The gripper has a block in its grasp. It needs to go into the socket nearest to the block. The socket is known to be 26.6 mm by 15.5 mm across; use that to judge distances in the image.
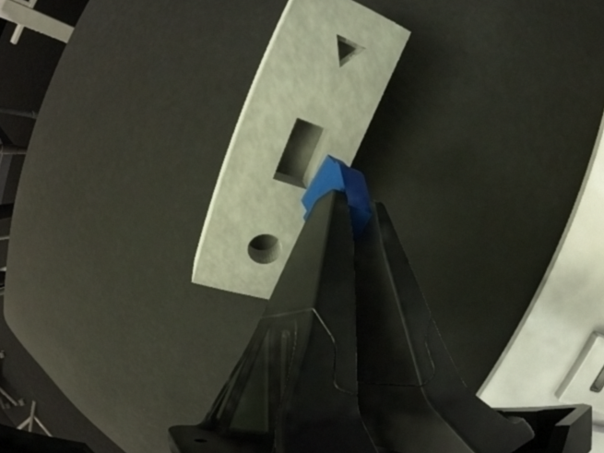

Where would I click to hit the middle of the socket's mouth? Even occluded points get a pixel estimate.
(302, 154)
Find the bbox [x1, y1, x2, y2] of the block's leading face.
[300, 154, 343, 206]
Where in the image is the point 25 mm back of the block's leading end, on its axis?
(351, 222)
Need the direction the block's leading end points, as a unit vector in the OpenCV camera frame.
[-0.37, -0.49, 0.79]
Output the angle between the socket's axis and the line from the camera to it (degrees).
19 degrees
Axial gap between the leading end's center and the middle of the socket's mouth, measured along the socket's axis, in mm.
28.8 mm
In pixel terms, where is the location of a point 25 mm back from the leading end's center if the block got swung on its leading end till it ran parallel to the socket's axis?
(343, 213)
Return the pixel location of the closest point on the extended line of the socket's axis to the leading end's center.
(318, 179)
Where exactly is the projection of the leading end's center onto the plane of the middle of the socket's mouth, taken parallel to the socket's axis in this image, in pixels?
(305, 156)
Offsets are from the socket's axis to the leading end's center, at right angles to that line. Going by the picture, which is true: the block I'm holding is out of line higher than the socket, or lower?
lower
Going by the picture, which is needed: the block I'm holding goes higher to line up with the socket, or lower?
higher
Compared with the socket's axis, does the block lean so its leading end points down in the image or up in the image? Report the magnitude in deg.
Up, 7 degrees
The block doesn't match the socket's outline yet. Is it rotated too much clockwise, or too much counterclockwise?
It's rotated too much clockwise.
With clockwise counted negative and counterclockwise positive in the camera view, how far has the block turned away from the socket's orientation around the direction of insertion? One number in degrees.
-6°
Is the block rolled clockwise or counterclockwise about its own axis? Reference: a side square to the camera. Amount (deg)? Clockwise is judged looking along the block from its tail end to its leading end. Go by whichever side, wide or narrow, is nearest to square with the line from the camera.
Counterclockwise, 28 degrees
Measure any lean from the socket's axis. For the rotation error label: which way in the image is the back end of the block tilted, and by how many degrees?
Right, 5°
